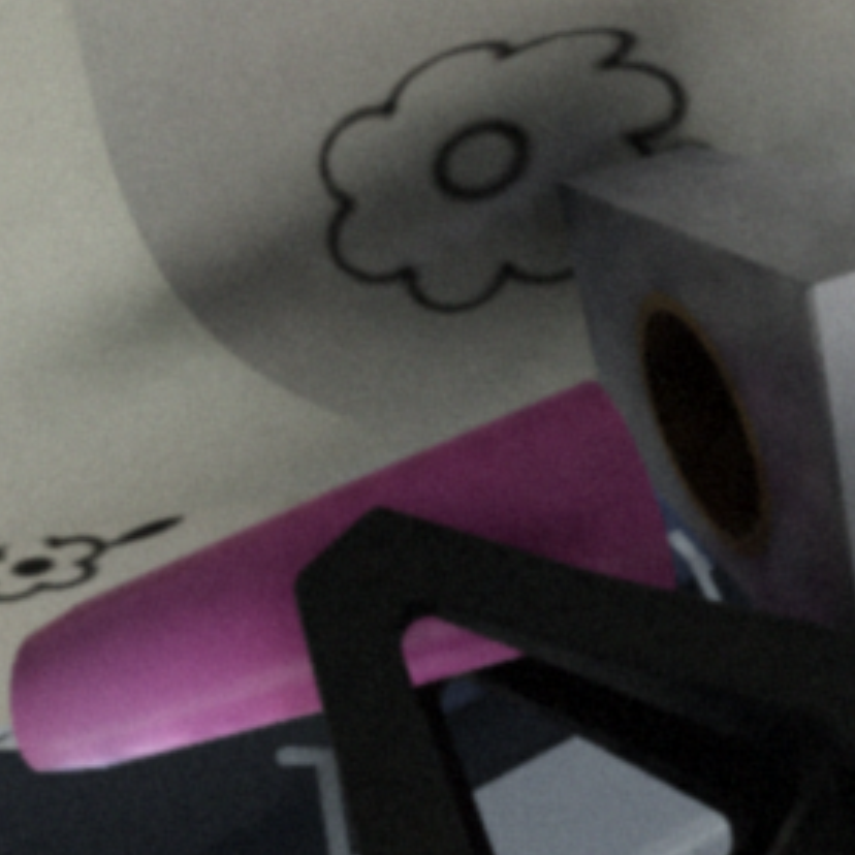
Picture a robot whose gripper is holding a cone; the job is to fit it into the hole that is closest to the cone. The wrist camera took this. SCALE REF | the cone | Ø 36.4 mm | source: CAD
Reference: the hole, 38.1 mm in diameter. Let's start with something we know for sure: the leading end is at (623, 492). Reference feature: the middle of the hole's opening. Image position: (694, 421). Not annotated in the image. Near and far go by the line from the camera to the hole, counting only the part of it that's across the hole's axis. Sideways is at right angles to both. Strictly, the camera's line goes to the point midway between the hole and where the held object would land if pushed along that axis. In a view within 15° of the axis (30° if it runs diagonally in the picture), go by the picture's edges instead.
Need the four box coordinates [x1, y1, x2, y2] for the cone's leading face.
[581, 379, 676, 615]

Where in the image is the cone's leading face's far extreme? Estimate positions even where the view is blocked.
(601, 498)

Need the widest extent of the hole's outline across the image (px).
246 px

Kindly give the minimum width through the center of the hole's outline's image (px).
78 px

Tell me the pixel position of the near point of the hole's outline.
(735, 402)

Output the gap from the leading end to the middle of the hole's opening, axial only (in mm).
16 mm

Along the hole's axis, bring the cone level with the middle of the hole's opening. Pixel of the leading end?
(710, 459)

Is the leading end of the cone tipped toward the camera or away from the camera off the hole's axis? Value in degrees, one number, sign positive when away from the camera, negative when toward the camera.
0

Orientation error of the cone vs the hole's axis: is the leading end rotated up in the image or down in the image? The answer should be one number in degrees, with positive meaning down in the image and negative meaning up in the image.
+1

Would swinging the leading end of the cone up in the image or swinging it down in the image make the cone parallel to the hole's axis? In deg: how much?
Up, 1°

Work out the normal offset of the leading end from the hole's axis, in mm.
6 mm
